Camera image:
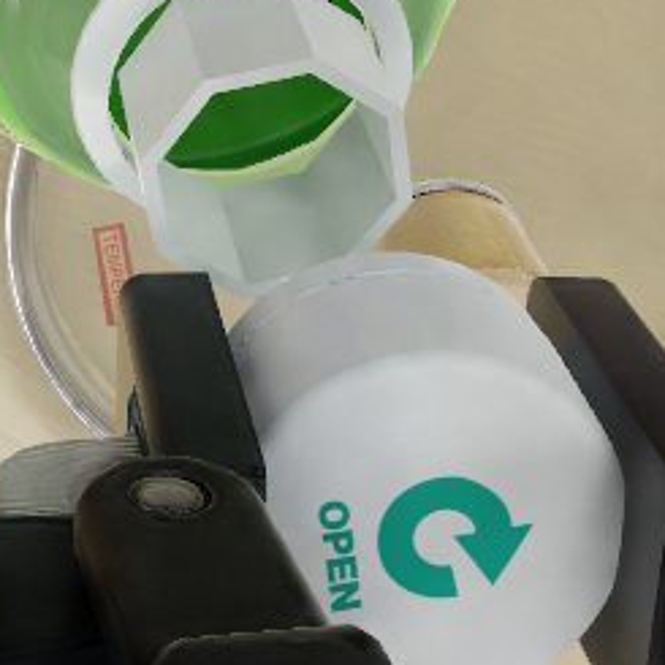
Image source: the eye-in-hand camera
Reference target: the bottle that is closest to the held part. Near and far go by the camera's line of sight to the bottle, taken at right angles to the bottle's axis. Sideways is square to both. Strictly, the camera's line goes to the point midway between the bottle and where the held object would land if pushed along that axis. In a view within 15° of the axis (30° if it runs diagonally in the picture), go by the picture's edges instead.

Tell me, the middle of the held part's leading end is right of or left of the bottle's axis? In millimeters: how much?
Right, 1.1 mm
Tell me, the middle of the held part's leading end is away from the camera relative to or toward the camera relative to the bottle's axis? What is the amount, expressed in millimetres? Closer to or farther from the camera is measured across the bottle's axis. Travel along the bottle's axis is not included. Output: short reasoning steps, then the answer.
Leading end at [376, 419], bottle at [278, 183]
Gap along the axis ≈ 18.8 mm
Pushed straight on, it lands at [330, 291]
Its miss has a component of 119.4 px away from the camera
Scale that way ≈ 9.32 px/mm
Offset = 119.4 / 9.32 = 12.8 mm
Final answer: Away, 12.8 mm
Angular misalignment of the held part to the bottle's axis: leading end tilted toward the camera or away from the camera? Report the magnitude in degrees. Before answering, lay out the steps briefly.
If it were straight, the held part would be seen about 40° from end-on
It's seen about 27° from end-on
Its tail end leans 40 - 27 = 13° toward the camera, so its leading end points away from the camera
Final answer: Away, 13°
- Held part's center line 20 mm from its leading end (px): [428, 535]
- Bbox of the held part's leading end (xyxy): [195, 249, 558, 579]
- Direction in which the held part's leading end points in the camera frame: [0.01, -0.32, 0.95]
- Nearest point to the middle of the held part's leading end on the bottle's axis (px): [320, 304]
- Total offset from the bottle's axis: 12.9 mm
